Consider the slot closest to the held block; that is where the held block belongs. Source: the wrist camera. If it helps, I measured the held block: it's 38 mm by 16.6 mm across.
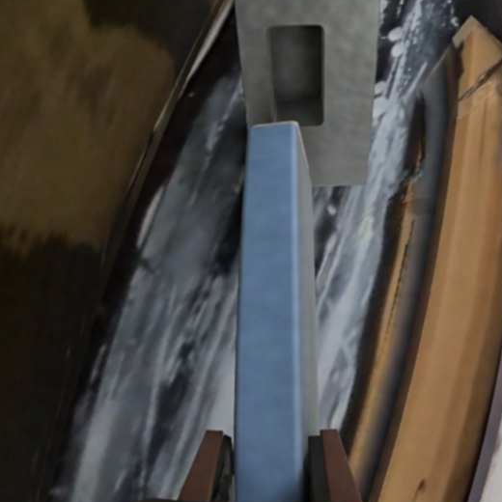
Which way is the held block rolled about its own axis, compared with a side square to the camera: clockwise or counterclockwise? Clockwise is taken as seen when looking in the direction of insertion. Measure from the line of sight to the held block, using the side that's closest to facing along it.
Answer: counterclockwise

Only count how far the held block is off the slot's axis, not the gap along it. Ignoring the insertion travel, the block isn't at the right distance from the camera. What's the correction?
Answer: Bring it closer to the camera.

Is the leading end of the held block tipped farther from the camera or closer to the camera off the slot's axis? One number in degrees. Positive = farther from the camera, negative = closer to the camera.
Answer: -13.4

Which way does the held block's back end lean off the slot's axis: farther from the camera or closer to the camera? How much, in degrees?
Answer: 13.4 degrees farther

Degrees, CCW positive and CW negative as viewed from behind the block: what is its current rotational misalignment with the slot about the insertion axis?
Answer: 7.3°

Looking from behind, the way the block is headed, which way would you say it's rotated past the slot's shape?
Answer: Counterclockwise.

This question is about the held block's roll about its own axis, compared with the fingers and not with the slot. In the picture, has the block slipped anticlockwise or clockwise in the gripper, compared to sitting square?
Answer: anticlockwise
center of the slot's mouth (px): (296, 79)
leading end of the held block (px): (282, 148)
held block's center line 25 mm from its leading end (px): (281, 208)

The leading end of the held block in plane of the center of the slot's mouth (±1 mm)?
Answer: no
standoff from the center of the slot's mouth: 7.5 mm
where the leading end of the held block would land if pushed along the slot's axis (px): (282, 135)
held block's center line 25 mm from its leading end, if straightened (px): (280, 197)
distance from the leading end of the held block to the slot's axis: 24.8 mm
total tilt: 13.5 degrees
